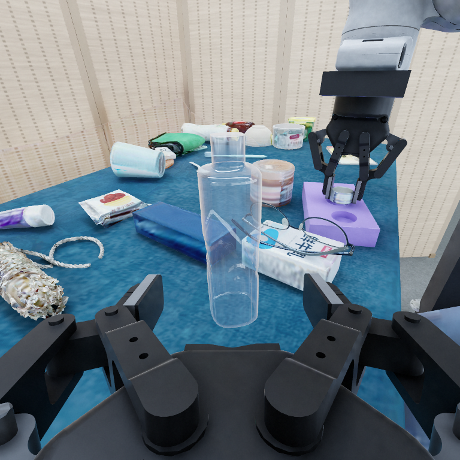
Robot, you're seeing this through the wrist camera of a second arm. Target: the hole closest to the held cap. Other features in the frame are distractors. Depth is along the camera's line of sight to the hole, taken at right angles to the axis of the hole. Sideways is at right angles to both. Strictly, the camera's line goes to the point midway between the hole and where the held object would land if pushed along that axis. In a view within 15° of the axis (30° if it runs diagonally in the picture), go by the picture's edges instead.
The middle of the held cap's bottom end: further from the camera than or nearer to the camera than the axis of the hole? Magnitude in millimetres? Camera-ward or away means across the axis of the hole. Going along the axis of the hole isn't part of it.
Can't tell exactly from this view: somewhere between 13 mm nearer and 5 mm further. I'd look again from closer, or from another side.

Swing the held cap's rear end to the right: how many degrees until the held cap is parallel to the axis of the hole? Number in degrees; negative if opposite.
0

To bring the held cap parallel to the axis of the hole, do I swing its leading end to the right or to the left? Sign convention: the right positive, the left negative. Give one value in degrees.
0

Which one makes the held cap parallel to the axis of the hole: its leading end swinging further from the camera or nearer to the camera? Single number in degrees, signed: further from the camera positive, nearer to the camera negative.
2

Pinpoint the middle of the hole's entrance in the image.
(337, 200)

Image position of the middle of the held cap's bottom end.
(340, 200)

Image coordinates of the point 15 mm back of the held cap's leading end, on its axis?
(342, 191)

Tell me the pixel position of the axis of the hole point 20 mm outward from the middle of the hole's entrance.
(340, 189)

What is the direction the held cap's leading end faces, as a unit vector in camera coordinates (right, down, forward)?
[0.00, 0.88, 0.48]

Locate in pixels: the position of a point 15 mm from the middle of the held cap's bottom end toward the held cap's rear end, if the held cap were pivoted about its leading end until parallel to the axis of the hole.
(342, 191)

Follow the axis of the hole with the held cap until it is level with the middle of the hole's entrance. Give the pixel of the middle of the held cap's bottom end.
(340, 202)
